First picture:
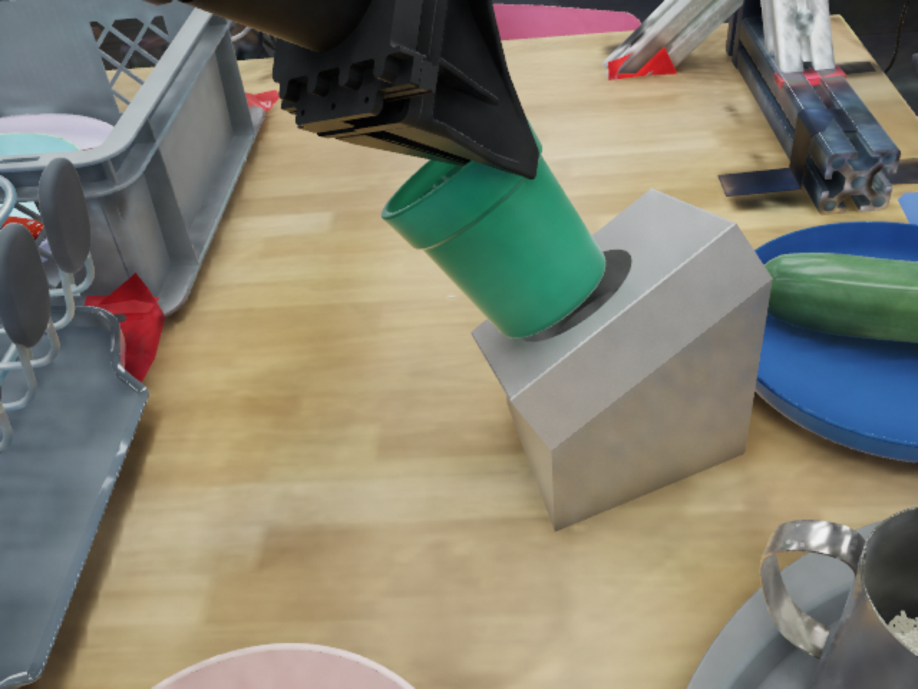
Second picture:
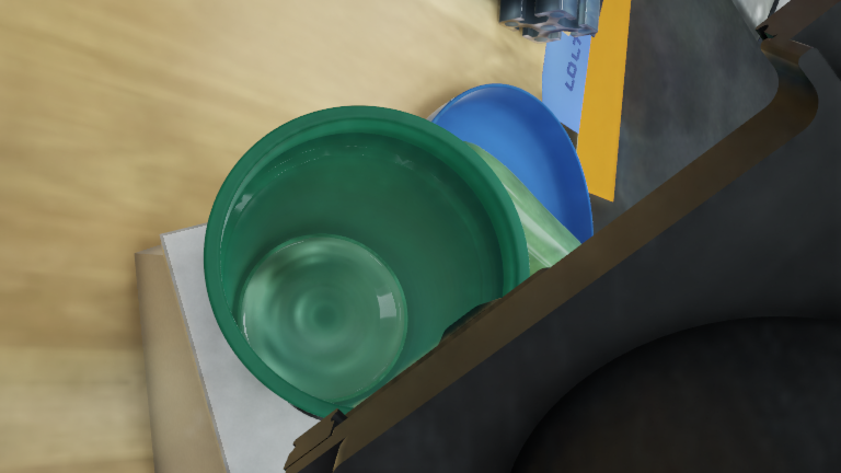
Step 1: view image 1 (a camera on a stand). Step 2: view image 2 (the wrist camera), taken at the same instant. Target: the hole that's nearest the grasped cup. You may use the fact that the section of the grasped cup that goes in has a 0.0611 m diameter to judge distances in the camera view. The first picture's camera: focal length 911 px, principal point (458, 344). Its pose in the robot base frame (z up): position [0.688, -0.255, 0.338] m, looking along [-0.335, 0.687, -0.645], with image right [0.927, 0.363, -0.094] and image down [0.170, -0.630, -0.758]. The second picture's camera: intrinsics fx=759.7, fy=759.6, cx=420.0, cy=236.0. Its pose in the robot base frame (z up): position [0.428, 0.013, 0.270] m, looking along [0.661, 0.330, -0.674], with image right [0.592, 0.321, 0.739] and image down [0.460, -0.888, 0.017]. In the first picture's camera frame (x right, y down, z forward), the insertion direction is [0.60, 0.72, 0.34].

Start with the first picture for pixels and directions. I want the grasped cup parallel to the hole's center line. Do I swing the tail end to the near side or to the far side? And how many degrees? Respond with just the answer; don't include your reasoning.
2° to the near side
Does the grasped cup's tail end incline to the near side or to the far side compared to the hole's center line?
far side
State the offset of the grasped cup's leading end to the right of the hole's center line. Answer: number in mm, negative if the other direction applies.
-7
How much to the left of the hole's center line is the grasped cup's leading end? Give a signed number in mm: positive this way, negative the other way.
7
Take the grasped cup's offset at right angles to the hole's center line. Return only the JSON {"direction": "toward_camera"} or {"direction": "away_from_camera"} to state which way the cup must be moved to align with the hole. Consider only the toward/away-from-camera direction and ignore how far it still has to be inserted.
{"direction": "toward_camera"}
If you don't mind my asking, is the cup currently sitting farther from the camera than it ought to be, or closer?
farther
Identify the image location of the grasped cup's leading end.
(556, 299)
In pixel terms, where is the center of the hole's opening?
(572, 294)
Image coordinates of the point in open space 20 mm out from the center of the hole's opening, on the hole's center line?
(547, 261)
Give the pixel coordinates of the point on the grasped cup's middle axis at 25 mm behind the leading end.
(524, 258)
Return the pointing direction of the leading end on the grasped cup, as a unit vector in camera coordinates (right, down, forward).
[0.61, 0.73, 0.31]
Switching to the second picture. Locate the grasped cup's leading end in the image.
(324, 316)
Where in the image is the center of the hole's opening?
(349, 328)
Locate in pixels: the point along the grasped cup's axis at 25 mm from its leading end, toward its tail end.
(336, 301)
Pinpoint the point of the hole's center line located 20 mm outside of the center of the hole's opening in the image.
(362, 319)
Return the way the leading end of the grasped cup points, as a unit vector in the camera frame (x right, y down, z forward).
[-0.26, 0.27, 0.93]
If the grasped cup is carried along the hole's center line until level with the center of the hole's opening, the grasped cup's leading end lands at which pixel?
(324, 317)
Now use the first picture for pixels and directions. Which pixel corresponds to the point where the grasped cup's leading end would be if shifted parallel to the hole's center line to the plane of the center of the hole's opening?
(557, 300)
